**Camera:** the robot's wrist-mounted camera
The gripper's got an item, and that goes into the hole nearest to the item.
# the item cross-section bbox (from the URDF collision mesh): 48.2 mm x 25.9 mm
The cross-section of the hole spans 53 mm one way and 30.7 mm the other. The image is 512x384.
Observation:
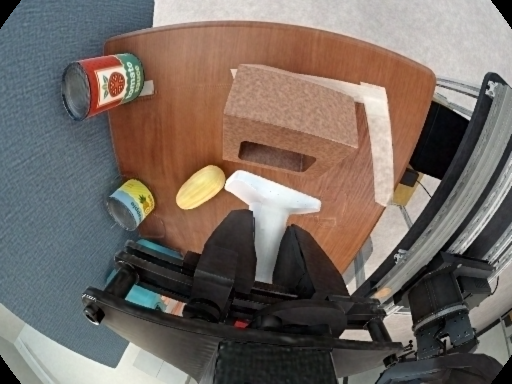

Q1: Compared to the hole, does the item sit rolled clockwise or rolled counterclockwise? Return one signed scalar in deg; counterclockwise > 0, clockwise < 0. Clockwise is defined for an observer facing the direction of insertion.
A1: -13

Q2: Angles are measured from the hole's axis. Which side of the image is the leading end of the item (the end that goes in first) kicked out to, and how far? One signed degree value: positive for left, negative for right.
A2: -5°

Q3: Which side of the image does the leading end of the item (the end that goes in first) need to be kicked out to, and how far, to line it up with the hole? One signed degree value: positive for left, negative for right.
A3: 5°

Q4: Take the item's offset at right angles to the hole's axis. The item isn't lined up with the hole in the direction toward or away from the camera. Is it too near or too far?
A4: Too near

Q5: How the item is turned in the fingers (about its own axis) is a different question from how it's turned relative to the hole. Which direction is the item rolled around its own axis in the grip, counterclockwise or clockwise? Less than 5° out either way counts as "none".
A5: Clockwise
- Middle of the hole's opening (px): (275, 158)
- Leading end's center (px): (274, 190)
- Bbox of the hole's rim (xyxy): [237, 139, 319, 173]
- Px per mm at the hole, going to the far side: 0.6

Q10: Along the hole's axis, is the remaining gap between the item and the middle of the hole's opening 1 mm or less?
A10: No
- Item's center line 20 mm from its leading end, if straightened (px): (268, 228)
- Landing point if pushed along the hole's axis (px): (281, 137)
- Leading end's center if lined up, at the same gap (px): (269, 202)
